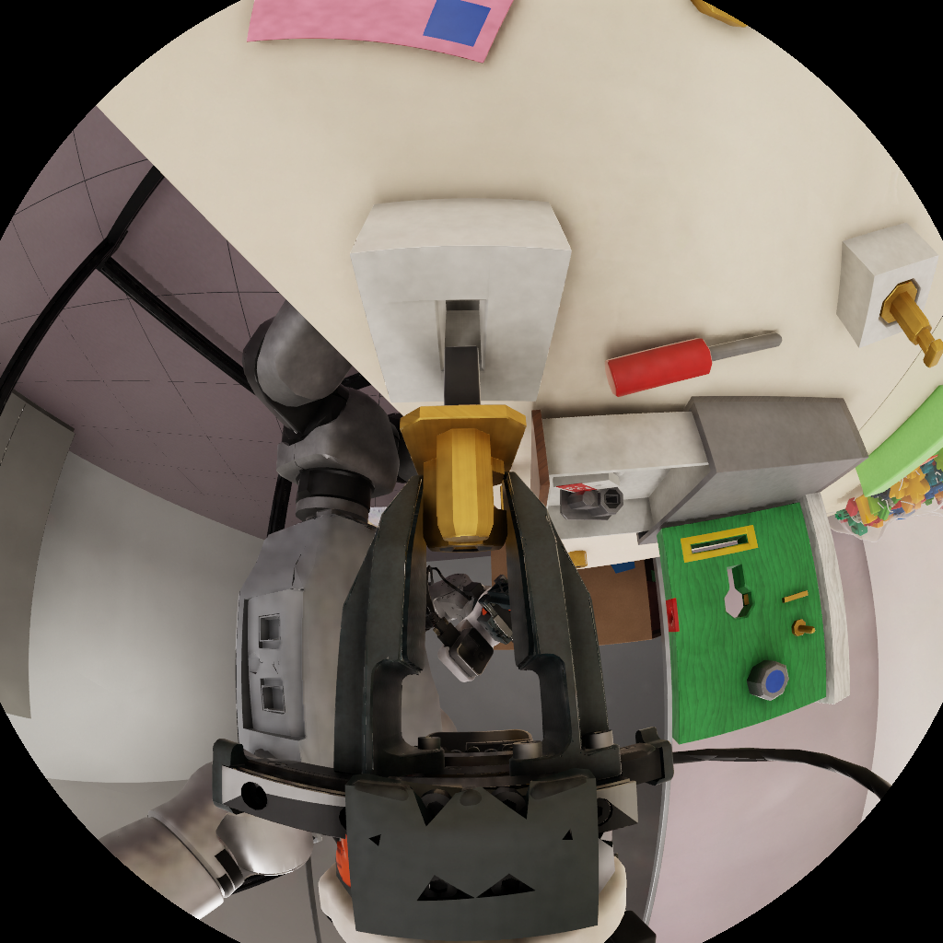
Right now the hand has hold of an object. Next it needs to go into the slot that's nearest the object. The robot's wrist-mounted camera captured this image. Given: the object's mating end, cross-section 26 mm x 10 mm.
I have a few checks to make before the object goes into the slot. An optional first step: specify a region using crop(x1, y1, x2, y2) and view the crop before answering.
crop(230, 140, 650, 560)
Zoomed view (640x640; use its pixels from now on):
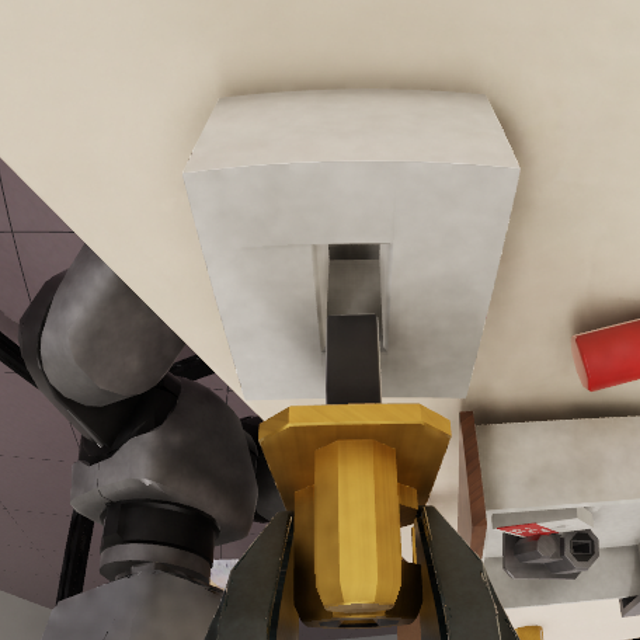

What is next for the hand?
Tilt the object's tail end 7 degrees to the near side, pivoting on its leading end. Shift the object 10.3 mm to the near side. Then push it straight in.

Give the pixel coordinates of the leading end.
(352, 348)

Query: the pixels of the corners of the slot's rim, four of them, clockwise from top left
(313, 246), (390, 244), (385, 350), (323, 351)

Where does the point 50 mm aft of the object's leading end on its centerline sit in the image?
(357, 584)

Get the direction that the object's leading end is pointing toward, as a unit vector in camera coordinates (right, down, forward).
[-0.03, -0.95, 0.32]

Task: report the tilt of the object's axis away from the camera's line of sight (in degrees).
55 degrees

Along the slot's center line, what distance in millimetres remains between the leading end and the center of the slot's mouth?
3.5 mm

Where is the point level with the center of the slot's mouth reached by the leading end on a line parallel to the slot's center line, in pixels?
(352, 337)
